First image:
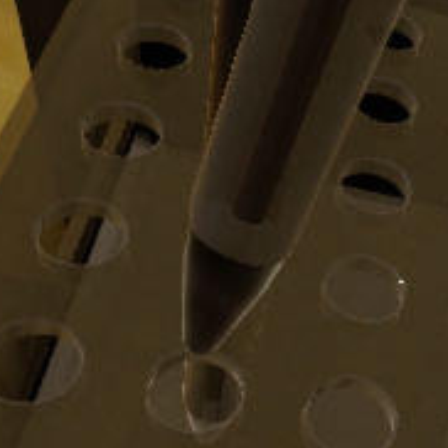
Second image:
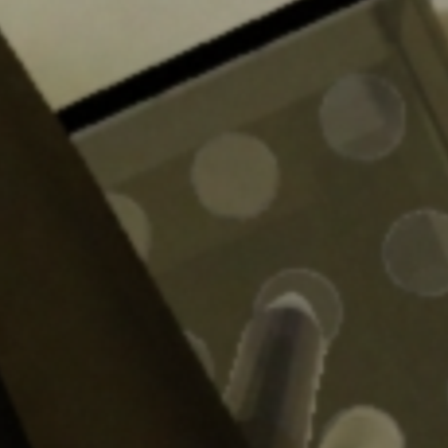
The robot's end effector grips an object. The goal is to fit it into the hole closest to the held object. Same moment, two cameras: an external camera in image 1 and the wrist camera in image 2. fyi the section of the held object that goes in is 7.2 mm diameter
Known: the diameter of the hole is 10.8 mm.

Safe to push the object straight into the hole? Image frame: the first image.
Not yet. Swing the object's rear end 14.2 deg left and 16.8 deg towards the camera, pivoting on its lower end. Then guide it straight in.
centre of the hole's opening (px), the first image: (195, 389)
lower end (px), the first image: (197, 348)
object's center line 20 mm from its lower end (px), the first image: (257, 187)
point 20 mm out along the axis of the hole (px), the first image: (198, 287)
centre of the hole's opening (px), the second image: (298, 311)
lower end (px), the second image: (293, 304)
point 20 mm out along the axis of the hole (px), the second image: (292, 302)
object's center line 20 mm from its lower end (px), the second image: (280, 355)
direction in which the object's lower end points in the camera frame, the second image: [0.08, -0.28, 0.96]
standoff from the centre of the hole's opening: 9.9 mm
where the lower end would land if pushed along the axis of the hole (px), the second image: (296, 309)
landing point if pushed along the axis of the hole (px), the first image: (195, 392)
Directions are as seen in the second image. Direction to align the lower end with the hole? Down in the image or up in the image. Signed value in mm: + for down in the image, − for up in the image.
0.3
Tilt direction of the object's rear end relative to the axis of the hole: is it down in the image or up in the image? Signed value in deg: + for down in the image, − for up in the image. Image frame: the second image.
21.7
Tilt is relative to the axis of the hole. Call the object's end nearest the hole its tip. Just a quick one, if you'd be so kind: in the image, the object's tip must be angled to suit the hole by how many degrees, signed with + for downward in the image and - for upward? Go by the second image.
+21.7°
